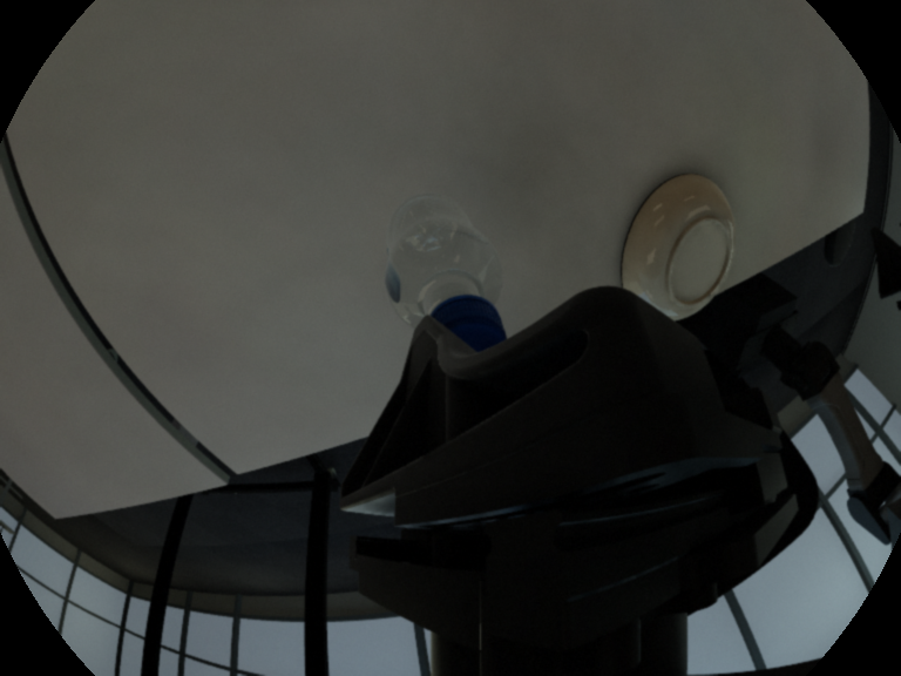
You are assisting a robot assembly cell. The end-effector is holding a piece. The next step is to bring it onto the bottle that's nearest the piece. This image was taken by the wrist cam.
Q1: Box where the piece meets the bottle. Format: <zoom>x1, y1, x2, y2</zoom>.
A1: <zoom>400, 260, 530, 390</zoom>
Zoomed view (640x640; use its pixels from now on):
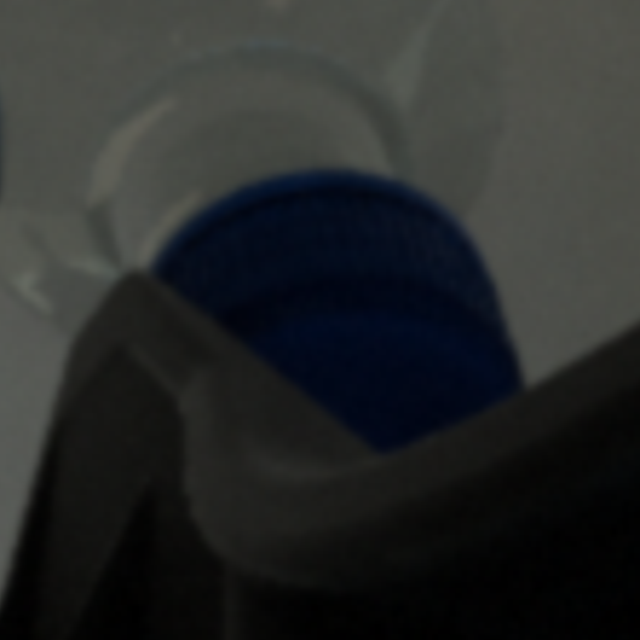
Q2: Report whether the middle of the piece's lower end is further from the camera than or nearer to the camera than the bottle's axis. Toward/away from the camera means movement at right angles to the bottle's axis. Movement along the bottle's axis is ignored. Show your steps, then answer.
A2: Leading end at (313, 322), bottle at (282, 291)
Gap along the axis ≈ 1.7 mm
Pushed straight on, it lands at (310, 312)
Its miss has a component of 29.2 px further from the camera
Scale that way ≈ 9.55 px/mm
Offset = 29.2 / 9.55 = 3.1 mm
Answer: Further
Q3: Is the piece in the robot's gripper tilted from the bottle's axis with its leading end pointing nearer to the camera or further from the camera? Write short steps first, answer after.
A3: If it were straight, the piece would be seen about 34° from end-on
It's seen about 39° from end-on
Its back end leans 39 - 34 = 5° further from the camera, so its leading end points nearer to the camera
Answer: Nearer
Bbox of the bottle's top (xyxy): [133, 155, 426, 416]
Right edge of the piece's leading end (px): (488, 271)
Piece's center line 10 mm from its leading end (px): (330, 396)
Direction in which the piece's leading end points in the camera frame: [-0.11, -0.64, 0.76]
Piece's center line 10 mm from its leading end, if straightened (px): (336, 387)
